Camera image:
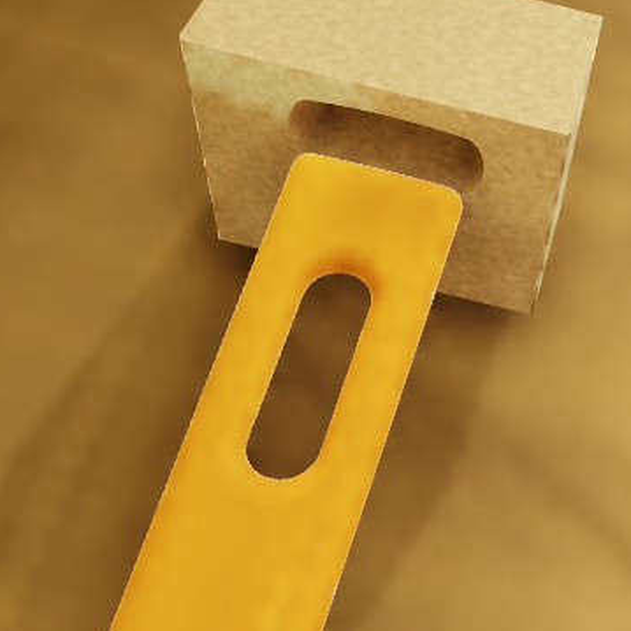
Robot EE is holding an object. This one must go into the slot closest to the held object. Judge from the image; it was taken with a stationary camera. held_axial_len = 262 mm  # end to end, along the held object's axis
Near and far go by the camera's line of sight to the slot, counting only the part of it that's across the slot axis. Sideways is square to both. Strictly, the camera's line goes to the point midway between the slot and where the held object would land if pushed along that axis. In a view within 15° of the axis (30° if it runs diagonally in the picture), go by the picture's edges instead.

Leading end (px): (382, 173)
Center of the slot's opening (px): (386, 146)
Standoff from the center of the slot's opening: 10 mm
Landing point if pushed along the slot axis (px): (405, 119)

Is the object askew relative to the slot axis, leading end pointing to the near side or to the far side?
Near side

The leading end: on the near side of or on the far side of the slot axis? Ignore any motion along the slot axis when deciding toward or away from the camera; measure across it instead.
Near side
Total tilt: 11.5°
